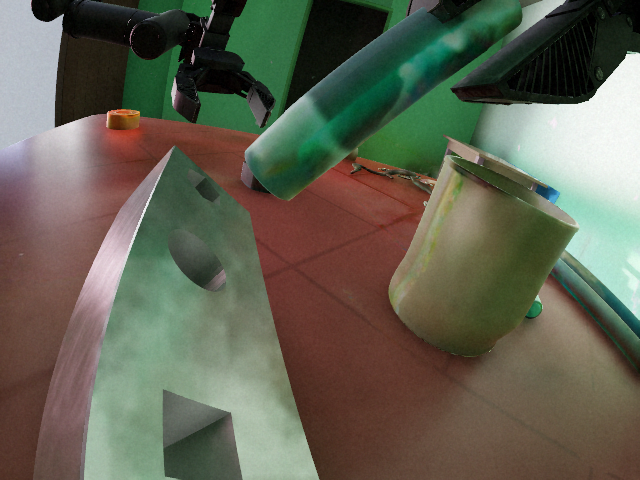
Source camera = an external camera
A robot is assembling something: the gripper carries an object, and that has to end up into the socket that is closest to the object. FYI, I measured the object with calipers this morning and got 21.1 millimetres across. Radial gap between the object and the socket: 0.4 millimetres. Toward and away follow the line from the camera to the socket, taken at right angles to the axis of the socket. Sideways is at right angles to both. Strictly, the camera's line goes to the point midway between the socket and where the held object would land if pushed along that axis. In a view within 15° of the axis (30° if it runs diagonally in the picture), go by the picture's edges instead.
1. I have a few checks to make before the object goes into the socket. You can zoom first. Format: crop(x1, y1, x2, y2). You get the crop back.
crop(80, 0, 460, 380)
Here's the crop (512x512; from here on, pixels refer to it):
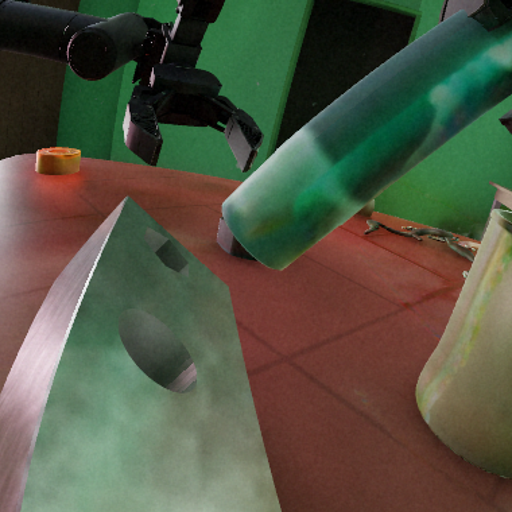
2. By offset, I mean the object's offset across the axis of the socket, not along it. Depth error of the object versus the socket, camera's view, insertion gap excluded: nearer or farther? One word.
farther
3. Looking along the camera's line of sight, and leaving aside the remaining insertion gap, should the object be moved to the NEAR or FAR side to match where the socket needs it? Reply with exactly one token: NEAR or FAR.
NEAR
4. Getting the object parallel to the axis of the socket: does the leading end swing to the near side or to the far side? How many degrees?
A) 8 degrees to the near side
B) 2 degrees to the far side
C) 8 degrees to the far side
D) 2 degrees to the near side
A
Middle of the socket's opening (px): (159, 349)
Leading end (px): (252, 237)
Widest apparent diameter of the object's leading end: 89 px
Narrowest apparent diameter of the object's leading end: 25 px
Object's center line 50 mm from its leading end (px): (431, 90)
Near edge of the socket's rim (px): (140, 369)
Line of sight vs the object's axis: 74 degrees
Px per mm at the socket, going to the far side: 2.2
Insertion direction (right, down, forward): [-0.77, 0.62, 0.15]
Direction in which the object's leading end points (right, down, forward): [-0.76, 0.59, 0.28]
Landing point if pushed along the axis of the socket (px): (164, 318)
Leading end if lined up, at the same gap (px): (257, 258)
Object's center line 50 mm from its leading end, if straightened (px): (425, 98)
